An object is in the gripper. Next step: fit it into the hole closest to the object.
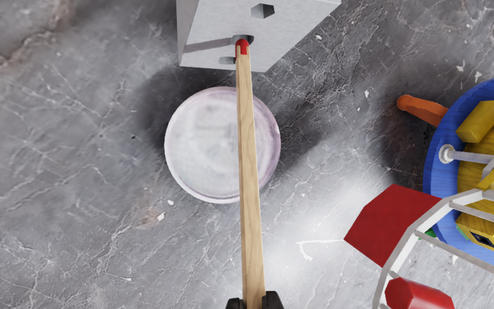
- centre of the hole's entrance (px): [242, 40]

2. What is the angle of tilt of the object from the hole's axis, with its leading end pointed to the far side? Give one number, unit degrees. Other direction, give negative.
26

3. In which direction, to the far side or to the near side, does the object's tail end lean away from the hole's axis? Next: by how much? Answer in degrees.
near side, 26 degrees
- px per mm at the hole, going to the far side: 0.9
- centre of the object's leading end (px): [241, 41]
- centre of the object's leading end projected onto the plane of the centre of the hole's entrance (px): [241, 38]

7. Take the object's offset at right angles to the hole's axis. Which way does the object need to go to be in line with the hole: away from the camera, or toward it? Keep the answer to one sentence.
It needs to go away from the camera.

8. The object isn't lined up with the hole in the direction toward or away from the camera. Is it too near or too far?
Too near

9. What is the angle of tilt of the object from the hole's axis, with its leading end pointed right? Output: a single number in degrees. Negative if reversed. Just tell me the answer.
0
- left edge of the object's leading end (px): [236, 41]
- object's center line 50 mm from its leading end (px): [245, 117]
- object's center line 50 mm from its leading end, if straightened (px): [247, 135]
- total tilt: 26 degrees
